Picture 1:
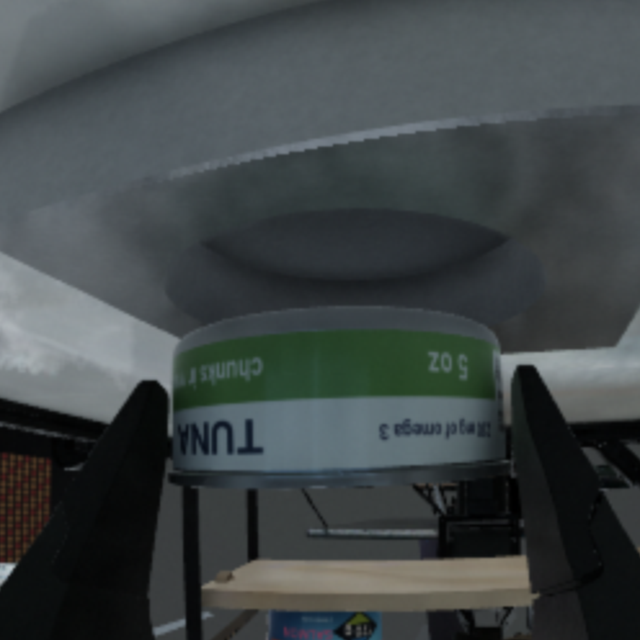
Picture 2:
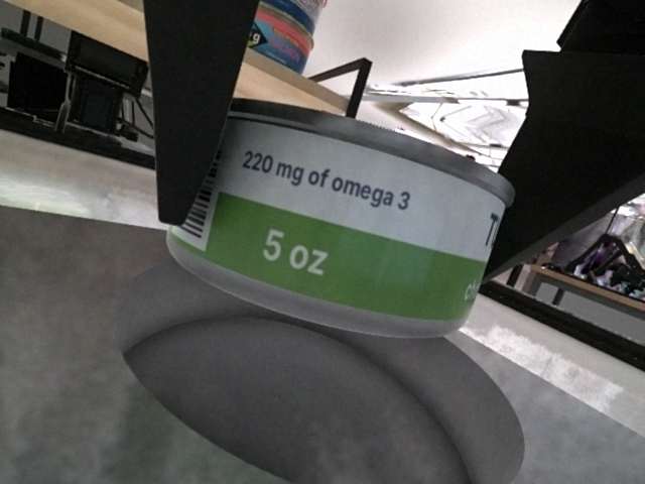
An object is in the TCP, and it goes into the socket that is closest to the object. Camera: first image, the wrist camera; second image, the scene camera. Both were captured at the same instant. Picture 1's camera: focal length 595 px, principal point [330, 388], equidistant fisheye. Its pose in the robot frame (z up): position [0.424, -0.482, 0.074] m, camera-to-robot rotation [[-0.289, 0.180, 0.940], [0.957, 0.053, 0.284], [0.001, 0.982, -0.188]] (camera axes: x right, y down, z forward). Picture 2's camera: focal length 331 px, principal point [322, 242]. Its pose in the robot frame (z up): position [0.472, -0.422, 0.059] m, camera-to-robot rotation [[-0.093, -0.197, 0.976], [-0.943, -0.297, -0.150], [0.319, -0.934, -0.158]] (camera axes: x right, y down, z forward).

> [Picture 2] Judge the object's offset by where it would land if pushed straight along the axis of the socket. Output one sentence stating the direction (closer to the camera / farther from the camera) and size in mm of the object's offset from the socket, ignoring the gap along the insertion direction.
The object is 20.6 mm farther from the camera.

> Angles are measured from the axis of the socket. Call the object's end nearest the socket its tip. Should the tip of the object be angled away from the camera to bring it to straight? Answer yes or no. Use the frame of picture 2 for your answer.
yes

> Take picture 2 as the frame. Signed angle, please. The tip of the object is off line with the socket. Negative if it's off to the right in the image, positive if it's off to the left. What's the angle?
-3.8°

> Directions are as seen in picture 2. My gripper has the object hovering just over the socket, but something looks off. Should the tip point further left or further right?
Further left.

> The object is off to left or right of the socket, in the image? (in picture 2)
Left

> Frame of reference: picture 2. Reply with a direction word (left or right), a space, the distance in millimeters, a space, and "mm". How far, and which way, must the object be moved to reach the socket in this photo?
right 6.2 mm

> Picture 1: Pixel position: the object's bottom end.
[335, 341]

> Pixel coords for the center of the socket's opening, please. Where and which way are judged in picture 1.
[355, 297]

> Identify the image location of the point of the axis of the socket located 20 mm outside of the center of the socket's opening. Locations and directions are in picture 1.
[356, 384]

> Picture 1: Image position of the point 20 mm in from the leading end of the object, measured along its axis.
[338, 418]

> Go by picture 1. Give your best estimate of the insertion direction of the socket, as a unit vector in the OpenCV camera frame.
[0.00, -0.98, 0.19]

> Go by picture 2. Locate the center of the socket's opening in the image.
[324, 326]

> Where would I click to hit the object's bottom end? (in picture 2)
[316, 278]

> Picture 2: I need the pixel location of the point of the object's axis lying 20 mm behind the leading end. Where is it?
[334, 212]

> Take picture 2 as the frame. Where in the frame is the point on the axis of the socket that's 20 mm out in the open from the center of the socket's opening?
[353, 246]

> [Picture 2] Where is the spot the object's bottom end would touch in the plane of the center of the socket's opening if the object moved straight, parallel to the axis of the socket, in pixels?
[311, 292]

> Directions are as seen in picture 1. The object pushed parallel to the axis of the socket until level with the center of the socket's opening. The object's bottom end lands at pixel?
[335, 324]

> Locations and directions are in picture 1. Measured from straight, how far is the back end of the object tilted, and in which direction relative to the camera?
4.8°, away from the camera

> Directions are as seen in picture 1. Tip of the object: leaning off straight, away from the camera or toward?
Toward
